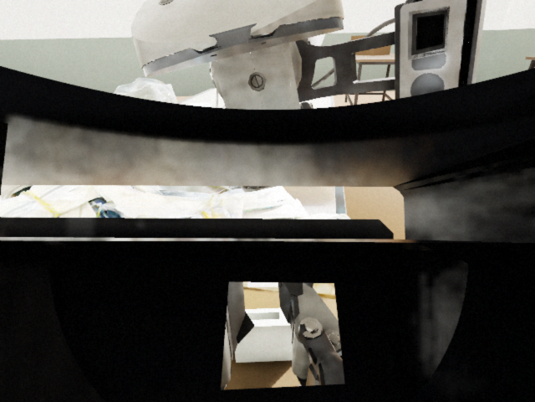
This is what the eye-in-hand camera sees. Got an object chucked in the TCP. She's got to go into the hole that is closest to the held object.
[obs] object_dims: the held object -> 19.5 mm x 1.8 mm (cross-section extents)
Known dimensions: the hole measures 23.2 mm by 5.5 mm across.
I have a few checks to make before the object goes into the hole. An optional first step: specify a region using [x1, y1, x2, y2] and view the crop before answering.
[220, 260, 320, 360]
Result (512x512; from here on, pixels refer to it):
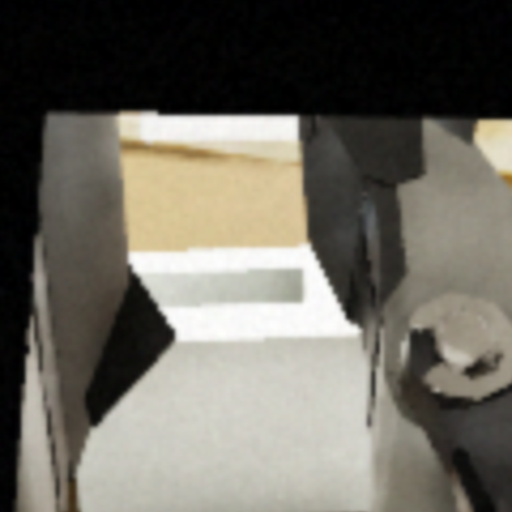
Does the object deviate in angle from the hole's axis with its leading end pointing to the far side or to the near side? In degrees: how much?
2 degrees to the near side
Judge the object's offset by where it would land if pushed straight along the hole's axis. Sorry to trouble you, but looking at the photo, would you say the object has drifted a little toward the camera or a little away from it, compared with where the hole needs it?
toward
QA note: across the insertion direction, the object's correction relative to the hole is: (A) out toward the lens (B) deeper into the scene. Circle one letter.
B
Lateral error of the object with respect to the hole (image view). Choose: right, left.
Right
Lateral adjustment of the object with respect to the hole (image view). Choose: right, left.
Left
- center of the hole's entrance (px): [216, 288]
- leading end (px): [224, 135]
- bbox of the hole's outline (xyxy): [125, 267, 307, 309]
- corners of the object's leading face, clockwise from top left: [140, 131], [307, 128], [308, 139], [140, 142]
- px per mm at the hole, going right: 7.7
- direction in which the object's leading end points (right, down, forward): [0.01, 0.89, 0.46]
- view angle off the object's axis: 46 degrees
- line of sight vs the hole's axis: 39 degrees
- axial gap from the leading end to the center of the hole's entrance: 31.8 mm
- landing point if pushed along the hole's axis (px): [230, 319]
